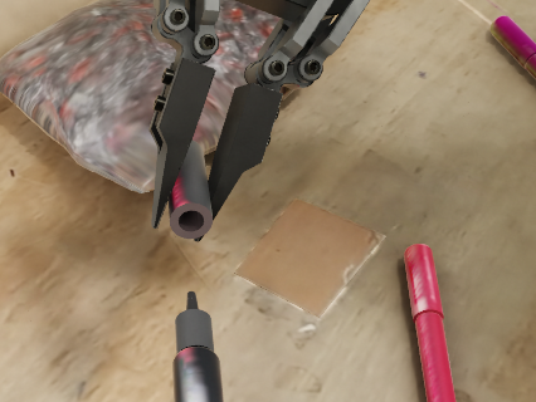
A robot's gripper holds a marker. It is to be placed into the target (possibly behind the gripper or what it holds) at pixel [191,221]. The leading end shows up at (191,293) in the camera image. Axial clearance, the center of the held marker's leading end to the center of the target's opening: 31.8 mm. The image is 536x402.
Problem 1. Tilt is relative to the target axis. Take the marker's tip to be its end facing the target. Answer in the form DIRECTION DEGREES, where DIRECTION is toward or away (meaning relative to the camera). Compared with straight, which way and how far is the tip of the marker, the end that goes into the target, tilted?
toward 7

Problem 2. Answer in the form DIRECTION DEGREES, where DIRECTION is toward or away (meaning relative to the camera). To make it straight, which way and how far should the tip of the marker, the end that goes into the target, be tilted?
away 7

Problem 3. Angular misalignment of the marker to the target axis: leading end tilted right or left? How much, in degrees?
1 deg right

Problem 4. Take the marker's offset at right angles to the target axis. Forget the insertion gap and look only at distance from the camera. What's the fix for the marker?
Move it toward the camera.

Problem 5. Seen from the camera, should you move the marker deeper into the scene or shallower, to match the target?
Shallower
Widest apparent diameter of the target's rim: 26 px
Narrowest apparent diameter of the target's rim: 21 px
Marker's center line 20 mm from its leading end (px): (194,339)
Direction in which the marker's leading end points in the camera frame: [-0.02, -0.71, 0.71]
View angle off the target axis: 34 deg
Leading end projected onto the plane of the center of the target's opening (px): (186,238)
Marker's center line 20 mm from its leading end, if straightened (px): (195,334)
